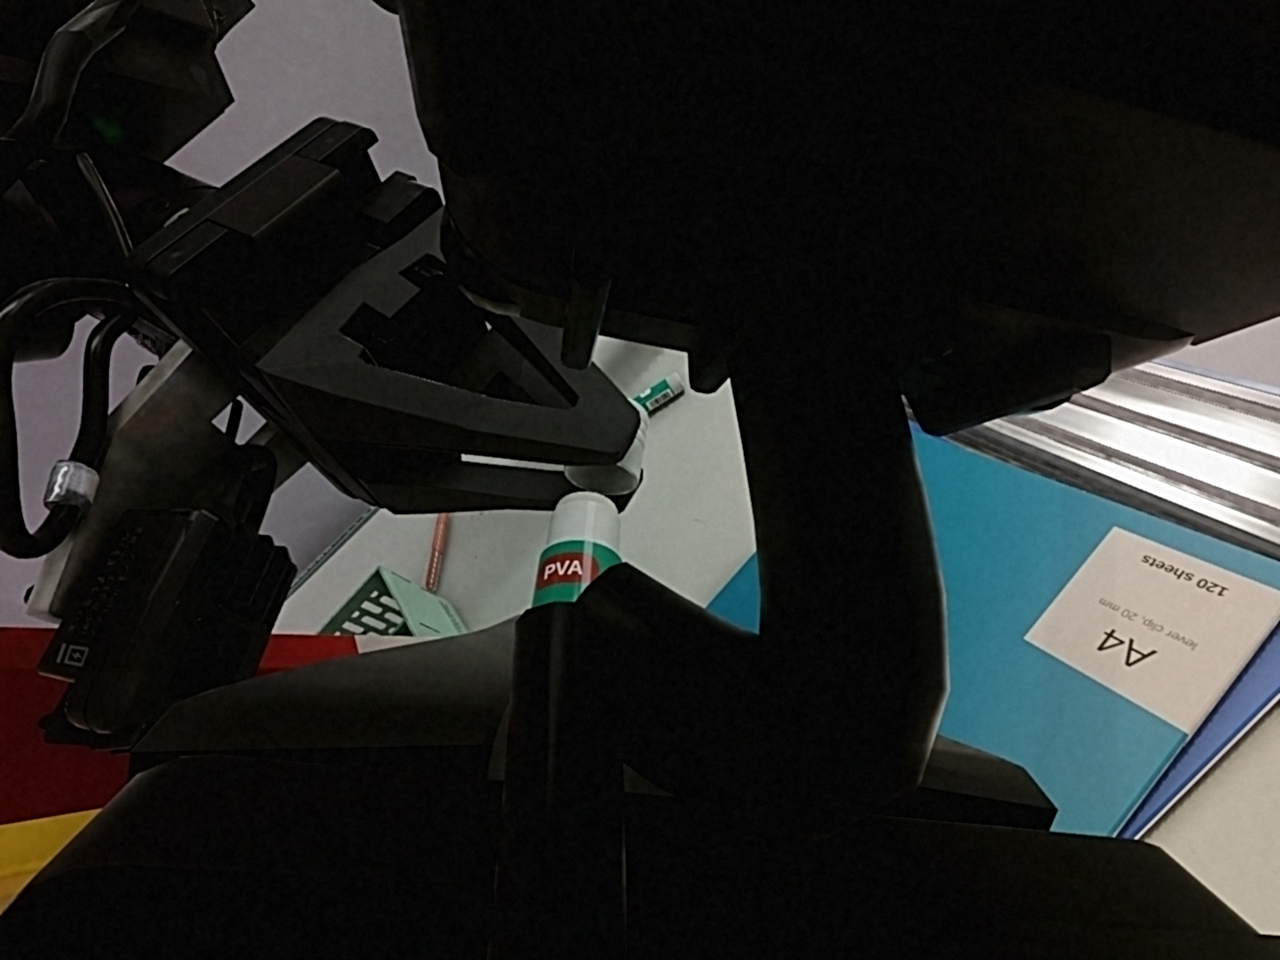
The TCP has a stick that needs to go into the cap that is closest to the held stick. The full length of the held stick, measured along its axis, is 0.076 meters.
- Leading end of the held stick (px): (587, 510)
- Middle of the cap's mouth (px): (601, 477)
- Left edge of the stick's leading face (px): (555, 506)
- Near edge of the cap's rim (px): (604, 460)
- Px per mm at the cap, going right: 3.9
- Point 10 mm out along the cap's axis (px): (593, 511)
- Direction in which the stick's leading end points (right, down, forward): [0.02, -0.74, 0.68]
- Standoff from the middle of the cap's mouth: 9.9 mm
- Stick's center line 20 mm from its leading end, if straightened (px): (571, 586)
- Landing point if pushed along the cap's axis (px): (594, 476)
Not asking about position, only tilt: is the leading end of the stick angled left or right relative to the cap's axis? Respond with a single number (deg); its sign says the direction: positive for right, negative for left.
-5
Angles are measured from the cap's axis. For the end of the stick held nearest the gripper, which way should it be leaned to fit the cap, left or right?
left
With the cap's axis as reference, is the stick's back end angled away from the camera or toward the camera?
Toward
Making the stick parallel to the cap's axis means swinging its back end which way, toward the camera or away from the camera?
Away
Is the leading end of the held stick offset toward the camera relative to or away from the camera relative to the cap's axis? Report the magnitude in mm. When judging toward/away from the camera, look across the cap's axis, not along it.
Away, 0.5 mm
